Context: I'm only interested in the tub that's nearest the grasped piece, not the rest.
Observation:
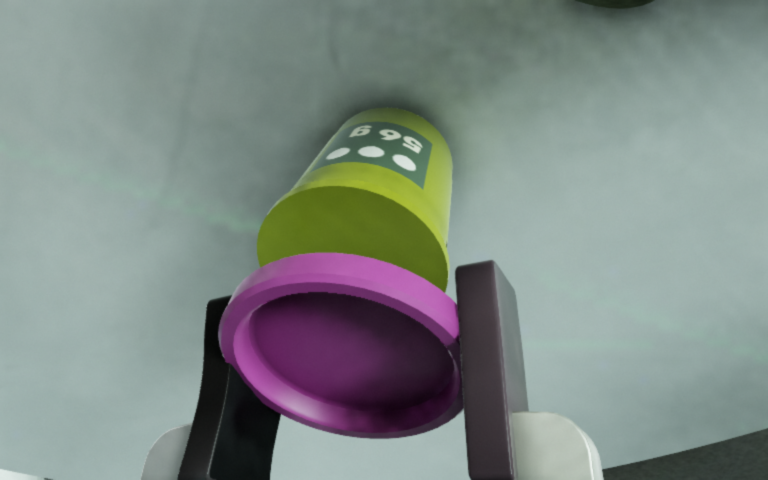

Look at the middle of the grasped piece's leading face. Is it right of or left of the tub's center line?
right
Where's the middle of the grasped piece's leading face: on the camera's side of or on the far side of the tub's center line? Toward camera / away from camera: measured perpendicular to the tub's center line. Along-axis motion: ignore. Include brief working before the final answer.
Leading end at (352, 344), tub at (350, 268)
Gap along the axis ≈ 27.3 mm
Pushed straight on, it lands at (377, 257)
Its miss has a component of 18.9 px towards the camera
Scale that way ≈ 3.15 px/mm
Offset = 18.9 / 3.15 = 6.0 mm
Answer: camera's side
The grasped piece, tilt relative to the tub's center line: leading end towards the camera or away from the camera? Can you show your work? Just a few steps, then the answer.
Leading end at (352, 344)
10 mm back along its center line: (341, 387)
If it were straight, that would be at (340, 384)
The difference has a component of 2.2 px away from the camera
At about 3.32 px/mm, that's 2.2 / 3.32 = 0.7 mm
Its tail end leans asin(0.7 / 10) = 4° that way, so its leading end points towards the camera
Answer: towards
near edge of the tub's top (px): (373, 190)
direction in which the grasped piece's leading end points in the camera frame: [0.16, -0.67, 0.73]
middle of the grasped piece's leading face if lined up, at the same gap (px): (321, 354)
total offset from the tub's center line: 8.0 mm
